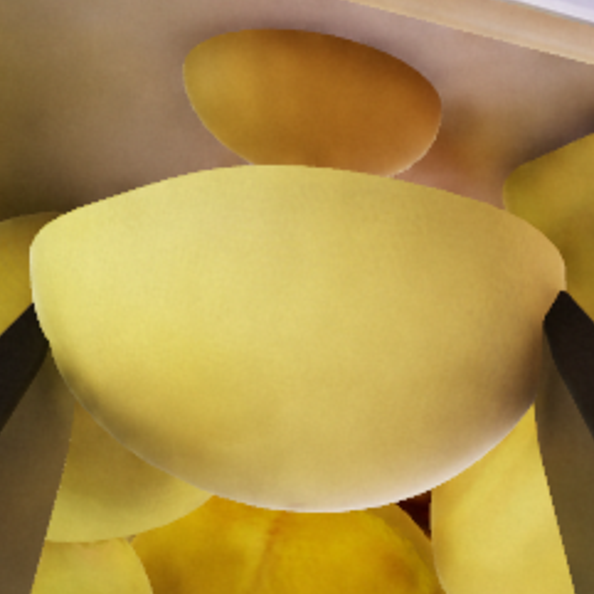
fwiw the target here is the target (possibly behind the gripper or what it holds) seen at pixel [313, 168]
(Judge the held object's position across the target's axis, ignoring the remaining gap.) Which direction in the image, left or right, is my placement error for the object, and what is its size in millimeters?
Left, 1.7 mm
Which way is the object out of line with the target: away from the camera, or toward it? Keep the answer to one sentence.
It is out of line toward the camera.
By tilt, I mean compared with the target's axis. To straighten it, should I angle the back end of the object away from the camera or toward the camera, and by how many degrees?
Toward the camera, 1.9 degrees
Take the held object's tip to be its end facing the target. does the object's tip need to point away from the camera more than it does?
yes
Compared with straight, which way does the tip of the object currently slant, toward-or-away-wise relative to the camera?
Toward the camera
